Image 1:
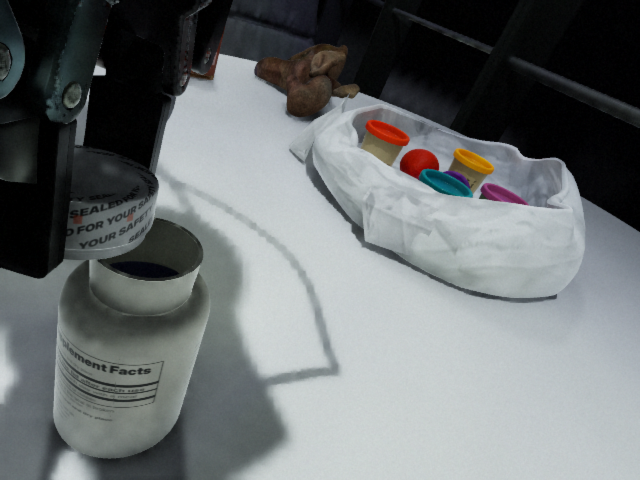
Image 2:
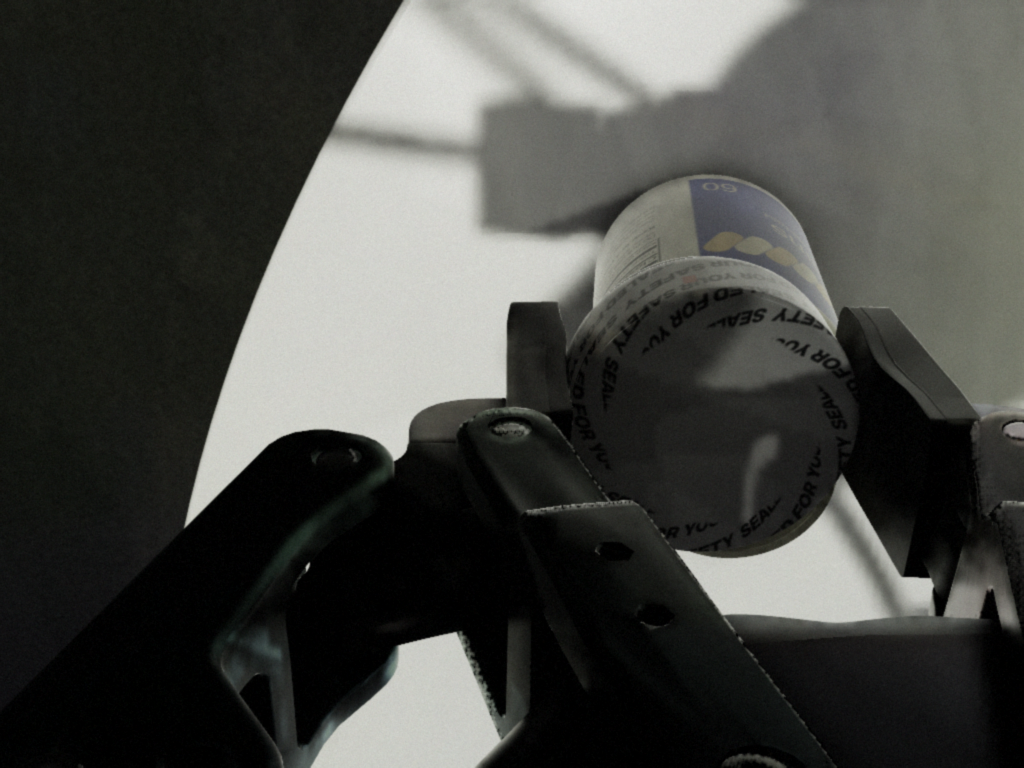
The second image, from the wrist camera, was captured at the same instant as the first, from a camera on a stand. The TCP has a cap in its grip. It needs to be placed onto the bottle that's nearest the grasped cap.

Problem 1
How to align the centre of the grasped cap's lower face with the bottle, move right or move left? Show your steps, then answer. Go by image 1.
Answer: Leading end at [75, 225], bottle at [149, 245]
Gap along the axis ≈ 3.7 mm
Pushed straight on, it lands at [75, 235]
Its miss has a component of 75.2 px left
Scale that way ≈ 3.71 px/mm
Offset = 75.2 / 3.71 = 20.3 mm
Answer: right

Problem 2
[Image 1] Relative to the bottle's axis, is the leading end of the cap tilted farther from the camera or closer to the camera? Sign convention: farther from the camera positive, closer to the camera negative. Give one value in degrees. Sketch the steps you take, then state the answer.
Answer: If it were straight, the cap would be seen about 55° from end-on
It's seen about 61° from end-on
Its back end leans 61 - 55 = 6° farther from the camera, so its leading end points closer to the camera
Answer: -6

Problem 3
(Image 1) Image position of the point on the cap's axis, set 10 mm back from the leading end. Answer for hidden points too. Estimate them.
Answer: [78, 194]

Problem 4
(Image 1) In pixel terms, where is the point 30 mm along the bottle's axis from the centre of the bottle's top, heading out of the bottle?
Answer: [165, 158]

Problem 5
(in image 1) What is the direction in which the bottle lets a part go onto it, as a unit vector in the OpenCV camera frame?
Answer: [-0.35, 0.80, 0.50]

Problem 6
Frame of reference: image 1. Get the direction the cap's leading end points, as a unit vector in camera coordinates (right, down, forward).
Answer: [-0.32, 0.86, 0.41]

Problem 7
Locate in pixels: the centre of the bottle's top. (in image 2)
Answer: [731, 472]

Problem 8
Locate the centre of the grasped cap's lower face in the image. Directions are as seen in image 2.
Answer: [692, 374]

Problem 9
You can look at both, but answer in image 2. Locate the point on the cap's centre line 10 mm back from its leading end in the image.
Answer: [704, 404]

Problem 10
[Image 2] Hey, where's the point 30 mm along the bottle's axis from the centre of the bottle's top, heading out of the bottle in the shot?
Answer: [749, 590]

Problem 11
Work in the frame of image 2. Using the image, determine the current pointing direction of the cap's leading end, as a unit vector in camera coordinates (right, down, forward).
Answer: [-0.02, -0.42, 0.91]

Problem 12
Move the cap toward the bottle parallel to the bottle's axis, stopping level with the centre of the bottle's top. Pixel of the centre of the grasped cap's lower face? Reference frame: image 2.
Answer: [691, 363]
